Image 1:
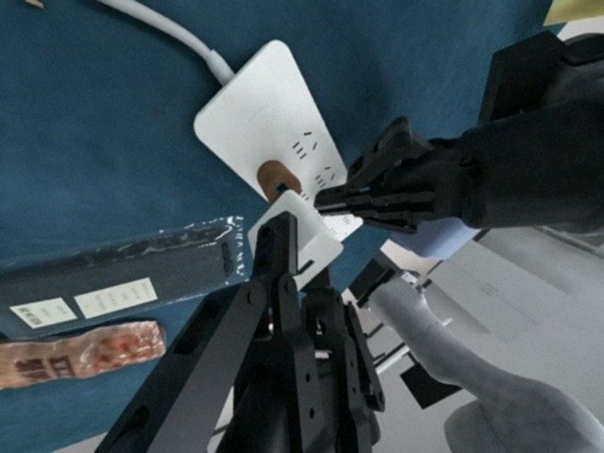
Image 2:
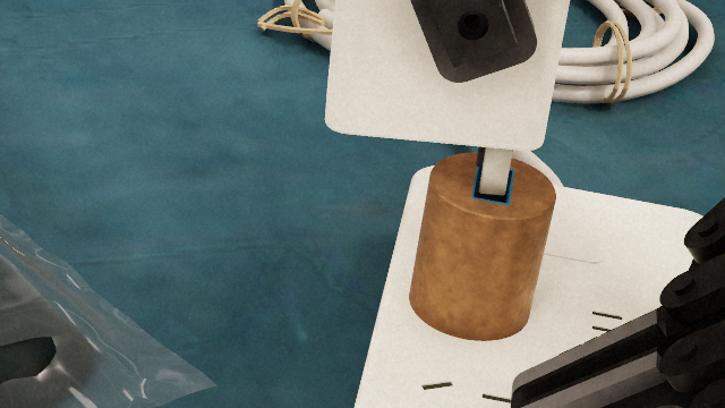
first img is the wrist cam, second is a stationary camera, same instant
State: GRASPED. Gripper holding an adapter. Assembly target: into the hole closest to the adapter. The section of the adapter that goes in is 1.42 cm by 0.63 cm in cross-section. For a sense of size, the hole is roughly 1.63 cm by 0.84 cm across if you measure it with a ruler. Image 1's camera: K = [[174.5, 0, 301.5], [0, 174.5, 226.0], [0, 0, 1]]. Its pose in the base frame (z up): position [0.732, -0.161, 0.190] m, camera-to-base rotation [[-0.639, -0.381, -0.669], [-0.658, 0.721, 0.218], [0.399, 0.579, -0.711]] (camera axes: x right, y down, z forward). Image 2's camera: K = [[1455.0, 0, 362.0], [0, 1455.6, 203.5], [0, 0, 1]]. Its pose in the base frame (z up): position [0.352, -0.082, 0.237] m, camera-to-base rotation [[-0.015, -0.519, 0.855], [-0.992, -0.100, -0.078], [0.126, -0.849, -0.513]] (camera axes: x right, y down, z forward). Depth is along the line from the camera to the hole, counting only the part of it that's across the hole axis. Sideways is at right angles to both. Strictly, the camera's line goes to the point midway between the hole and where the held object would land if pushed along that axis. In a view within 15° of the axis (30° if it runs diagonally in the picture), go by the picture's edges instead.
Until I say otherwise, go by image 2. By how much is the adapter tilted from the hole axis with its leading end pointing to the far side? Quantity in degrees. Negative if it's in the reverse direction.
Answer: 0
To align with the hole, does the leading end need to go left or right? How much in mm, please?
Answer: right, 0.9 mm
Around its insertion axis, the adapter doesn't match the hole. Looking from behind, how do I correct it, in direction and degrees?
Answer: Clockwise by 8°
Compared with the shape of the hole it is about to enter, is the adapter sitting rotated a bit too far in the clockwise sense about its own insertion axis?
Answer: No
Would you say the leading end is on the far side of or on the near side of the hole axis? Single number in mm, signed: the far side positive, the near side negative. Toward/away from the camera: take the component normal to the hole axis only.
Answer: -2.3
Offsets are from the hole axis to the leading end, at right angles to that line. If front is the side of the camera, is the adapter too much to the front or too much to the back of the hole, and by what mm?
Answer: Too much to the front, 2.3 mm.
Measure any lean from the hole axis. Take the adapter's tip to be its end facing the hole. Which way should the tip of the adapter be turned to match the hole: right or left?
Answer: Left
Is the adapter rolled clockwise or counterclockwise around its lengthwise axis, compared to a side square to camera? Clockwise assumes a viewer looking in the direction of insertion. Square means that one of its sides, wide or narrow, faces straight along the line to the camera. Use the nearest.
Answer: counterclockwise
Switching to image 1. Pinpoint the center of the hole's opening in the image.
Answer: [284, 192]
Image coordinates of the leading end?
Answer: [286, 195]
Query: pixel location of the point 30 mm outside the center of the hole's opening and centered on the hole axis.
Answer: [298, 210]
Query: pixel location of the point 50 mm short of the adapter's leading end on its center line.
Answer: [311, 233]
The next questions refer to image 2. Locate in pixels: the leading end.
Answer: [490, 180]
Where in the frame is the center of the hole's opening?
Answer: [493, 183]
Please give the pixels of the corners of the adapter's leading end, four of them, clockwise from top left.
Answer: [475, 164], [501, 166], [505, 196], [478, 194]
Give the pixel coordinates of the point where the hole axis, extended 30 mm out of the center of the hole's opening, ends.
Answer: [515, 72]
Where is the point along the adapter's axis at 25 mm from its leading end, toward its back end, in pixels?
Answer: [505, 87]
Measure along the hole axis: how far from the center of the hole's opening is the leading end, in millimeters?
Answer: 2.0 mm
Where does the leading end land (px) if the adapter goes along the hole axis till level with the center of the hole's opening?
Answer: [488, 187]
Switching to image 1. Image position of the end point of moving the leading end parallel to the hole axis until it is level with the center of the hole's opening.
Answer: [285, 194]
